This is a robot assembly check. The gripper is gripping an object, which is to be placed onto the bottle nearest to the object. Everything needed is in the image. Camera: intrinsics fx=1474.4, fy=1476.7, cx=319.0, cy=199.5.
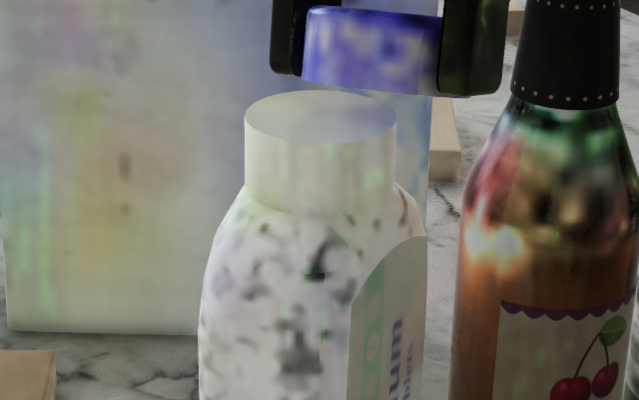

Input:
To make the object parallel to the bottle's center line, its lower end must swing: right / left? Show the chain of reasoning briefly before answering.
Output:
Lower end at (386, 89)
10 mm back along its center line: (390, 45)
If it were straight, that would be at (388, 47)
The difference has a component of 2.7 px right
At about 4.38 px/mm, that's 2.7 / 4.38 = 0.6 mm
Its upper end leans asin(0.6 / 10) = 3° that way, so its lower end points left
=> right
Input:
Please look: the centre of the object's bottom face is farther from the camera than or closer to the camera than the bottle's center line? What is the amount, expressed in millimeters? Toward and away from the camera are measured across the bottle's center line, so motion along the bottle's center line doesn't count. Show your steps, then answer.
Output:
Lower end at (386, 89), bottle at (320, 115)
Gap along the axis ≈ 8.7 mm
Pushed straight on, it lands at (384, 124)
Its miss has a component of 7.2 px closer to the camera
Scale that way ≈ 1.53 px/mm
Offset = 7.2 / 1.53 = 4.7 mm
=> closer, 4.7 mm
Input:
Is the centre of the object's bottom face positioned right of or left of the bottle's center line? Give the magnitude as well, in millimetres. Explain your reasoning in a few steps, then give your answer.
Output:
Lower end at (386, 89), bottle at (320, 115)
Gap along the axis ≈ 8.7 mm
Pushed straight on, it lands at (384, 124)
Its miss has a component of 64.2 px right
Scale that way ≈ 4.27 px/mm
Offset = 64.2 / 4.27 = 15.0 mm
=> right, 15.0 mm
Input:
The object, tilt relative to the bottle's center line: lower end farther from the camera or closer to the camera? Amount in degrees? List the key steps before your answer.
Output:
If it were straight, the object would be seen about 70° from end-on
It's seen about 88° from end-on
Its upper end leans 88 - 70 = 18° farther from the camera, so its lower end points closer to the camera
=> closer, 18°
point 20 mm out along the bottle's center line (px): (323, 33)
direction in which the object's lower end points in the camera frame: [-0.10, 0.99, 0.11]
